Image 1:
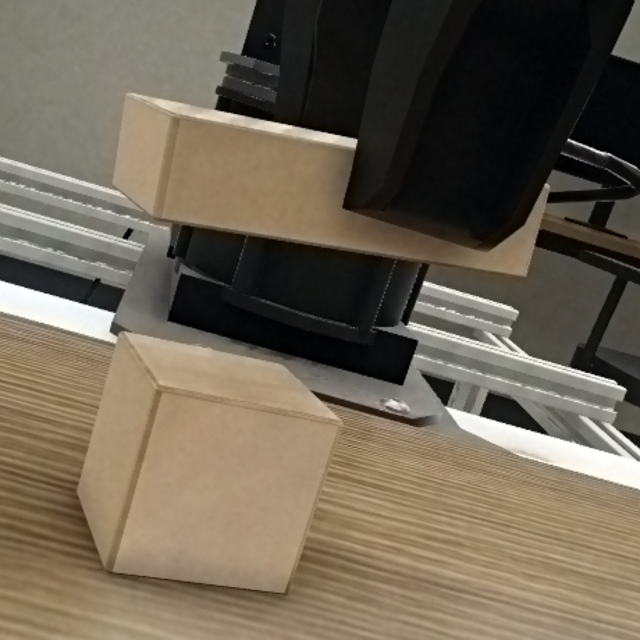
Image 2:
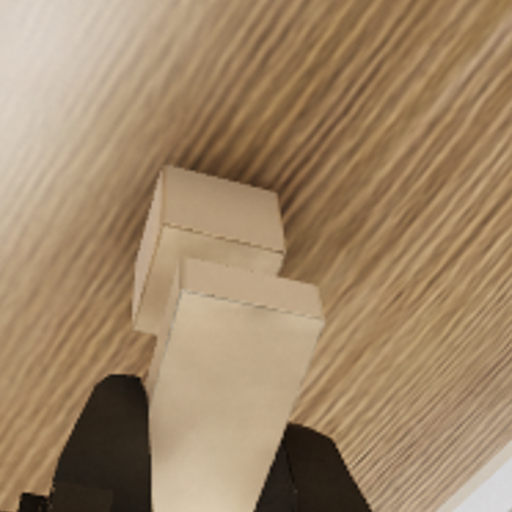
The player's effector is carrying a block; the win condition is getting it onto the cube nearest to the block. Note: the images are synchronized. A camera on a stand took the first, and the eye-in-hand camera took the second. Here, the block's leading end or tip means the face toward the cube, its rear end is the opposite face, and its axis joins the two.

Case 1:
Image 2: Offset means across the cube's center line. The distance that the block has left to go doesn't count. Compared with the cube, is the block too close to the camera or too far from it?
Too far

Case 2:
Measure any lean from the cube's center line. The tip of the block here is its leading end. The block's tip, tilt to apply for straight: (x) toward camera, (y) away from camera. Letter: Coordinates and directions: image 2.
x
